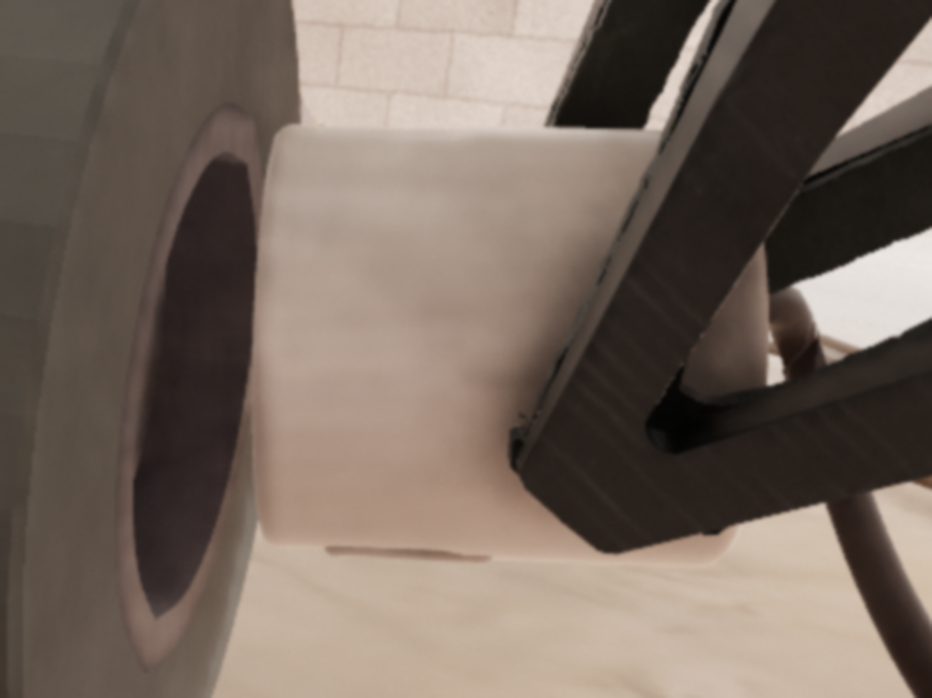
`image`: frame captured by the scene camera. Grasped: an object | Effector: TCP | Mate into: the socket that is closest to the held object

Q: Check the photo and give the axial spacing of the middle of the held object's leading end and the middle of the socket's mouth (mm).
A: 5
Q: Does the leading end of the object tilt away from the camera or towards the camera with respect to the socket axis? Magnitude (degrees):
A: 5° towards
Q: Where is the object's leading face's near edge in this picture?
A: (251, 324)
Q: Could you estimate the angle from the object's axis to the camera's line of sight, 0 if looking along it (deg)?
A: 85
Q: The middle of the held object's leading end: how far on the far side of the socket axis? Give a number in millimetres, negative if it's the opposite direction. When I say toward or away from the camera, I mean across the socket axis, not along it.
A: 6
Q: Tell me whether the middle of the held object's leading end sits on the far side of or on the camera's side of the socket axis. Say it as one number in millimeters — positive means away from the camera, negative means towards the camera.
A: 6
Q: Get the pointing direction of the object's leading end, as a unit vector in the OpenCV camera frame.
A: [-1.00, -0.03, 0.06]
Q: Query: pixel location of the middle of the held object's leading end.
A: (273, 334)
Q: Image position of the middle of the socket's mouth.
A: (203, 380)
